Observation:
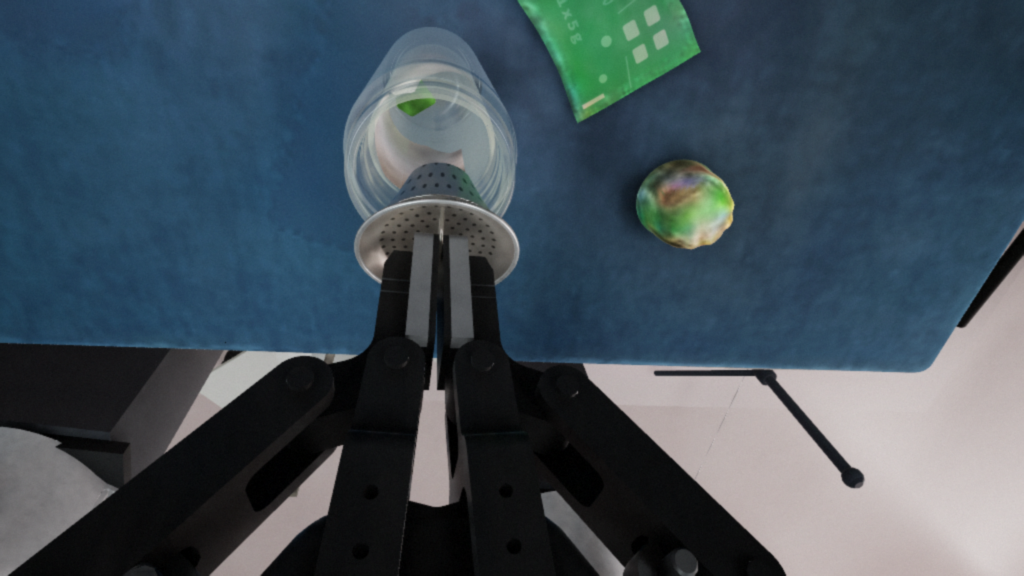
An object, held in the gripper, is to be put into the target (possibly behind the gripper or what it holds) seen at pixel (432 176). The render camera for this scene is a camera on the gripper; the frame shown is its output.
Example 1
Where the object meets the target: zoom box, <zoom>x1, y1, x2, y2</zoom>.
<zoom>290, 0, 620, 330</zoom>
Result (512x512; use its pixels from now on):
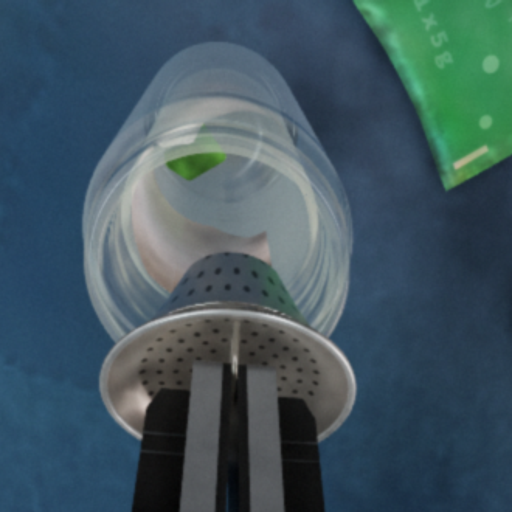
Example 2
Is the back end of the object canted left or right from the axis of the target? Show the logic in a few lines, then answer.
Leading end at [232, 288]
10 mm back along its center line: [231, 326]
If it were straight, that would be at [233, 305]
The difference has a component of 1.4 px left
At about 5.23 px/mm, that's 1.4 / 5.23 = 0.3 mm
Its back end leans asin(0.3 / 10) = 2° that way, so its leading end points right
=> left
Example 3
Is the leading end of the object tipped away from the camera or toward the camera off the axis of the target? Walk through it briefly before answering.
If it were straight, the object would be seen about 19° from end-on
It's seen about 46° from end-on
Its back end leans 46 - 19 = 27° away from the camera, so its leading end points toward the camera
=> toward
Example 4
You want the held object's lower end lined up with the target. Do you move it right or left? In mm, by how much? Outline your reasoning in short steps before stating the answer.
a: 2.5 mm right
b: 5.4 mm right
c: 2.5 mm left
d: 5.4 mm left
Leading end at [232, 288], target at [220, 274]
Gap along the axis ≈ 8.2 mm
Pushed straight in, it lands at [232, 276]
Its miss has a component of 11.9 px right
Scale that way ≈ 4.81 px/mm
Offset = 11.9 / 4.81 = 2.5 mm
=> c
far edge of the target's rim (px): [221, 381]
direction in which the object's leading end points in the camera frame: [-0.06, -0.84, 0.54]
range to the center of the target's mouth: 17.8 cm
